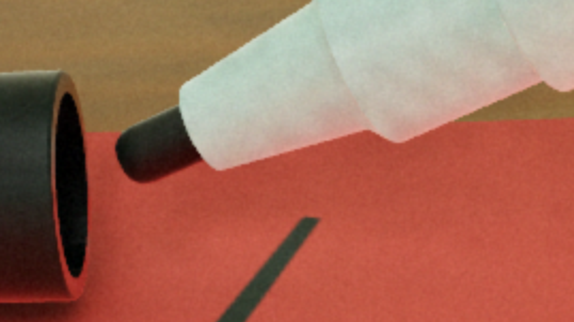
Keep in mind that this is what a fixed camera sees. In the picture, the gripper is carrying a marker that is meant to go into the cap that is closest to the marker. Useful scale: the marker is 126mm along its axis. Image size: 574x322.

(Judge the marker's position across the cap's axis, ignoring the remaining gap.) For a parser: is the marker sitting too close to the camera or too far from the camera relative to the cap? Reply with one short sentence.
It is too close to the camera.
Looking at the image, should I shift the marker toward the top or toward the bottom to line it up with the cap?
Shift it toward the bottom of the image.
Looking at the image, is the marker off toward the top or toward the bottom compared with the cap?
It's off toward the top of the image.
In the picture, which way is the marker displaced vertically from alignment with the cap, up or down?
Up
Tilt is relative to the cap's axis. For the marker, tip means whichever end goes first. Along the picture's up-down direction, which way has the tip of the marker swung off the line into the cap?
Downward
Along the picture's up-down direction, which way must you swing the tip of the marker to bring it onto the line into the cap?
Upward
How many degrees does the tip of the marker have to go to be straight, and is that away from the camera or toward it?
15°, toward the camera
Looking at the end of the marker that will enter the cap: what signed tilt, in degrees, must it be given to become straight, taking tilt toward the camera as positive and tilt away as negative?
15°
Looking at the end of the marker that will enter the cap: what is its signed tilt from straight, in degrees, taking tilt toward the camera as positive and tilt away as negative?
-15°
